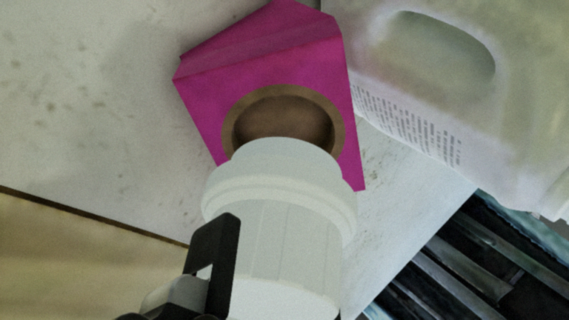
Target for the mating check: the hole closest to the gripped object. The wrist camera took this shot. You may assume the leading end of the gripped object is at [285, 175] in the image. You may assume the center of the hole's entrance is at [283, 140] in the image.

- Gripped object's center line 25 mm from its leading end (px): [278, 218]
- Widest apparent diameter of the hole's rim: 104 px
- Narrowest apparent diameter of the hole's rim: 84 px
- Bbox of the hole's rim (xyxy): [231, 94, 335, 178]
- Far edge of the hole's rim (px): [285, 178]
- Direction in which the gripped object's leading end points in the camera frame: [0.13, -0.76, 0.63]

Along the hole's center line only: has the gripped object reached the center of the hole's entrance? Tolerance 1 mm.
No
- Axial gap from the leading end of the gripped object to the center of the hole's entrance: 30.0 mm
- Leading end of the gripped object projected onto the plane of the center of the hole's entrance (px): [283, 141]
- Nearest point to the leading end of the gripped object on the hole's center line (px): [285, 175]

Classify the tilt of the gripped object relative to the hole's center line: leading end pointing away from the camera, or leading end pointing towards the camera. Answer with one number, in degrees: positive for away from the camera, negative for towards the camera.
-10

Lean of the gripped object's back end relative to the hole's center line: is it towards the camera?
No

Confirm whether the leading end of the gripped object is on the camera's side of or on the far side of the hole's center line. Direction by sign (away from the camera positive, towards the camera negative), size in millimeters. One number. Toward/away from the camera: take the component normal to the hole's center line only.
0.3

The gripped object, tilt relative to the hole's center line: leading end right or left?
Right

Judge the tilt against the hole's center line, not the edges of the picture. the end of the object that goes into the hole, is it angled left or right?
right
